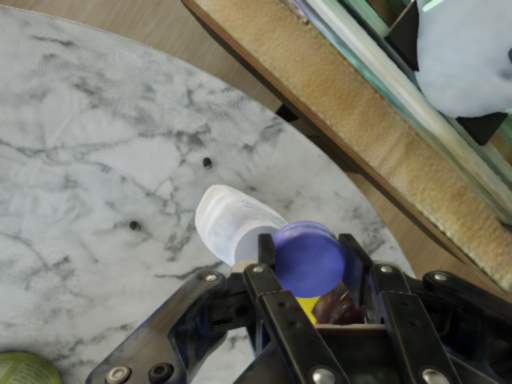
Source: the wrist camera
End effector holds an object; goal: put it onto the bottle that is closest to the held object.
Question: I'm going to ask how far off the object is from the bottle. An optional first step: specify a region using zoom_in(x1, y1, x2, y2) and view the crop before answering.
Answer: zoom_in(190, 170, 370, 350)
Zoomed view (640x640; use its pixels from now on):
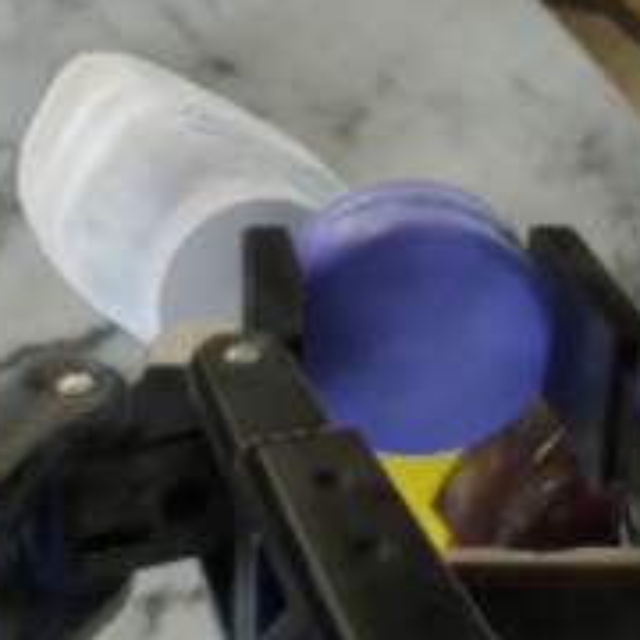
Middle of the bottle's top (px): (263, 303)
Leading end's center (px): (404, 293)
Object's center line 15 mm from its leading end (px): (420, 352)
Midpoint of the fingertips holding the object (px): (402, 279)
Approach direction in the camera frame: [-0.22, -0.12, 0.97]
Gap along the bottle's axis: 14.3 mm
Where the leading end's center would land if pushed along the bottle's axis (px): (372, 266)
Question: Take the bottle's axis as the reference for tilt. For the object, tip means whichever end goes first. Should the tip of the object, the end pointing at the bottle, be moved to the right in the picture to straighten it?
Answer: No
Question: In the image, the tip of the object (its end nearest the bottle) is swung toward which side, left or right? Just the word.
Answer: right
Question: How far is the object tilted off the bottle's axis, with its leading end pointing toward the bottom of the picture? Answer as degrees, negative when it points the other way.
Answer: -15
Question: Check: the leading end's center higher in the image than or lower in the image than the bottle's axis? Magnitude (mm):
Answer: Higher, 5.1 mm
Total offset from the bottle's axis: 19.4 mm
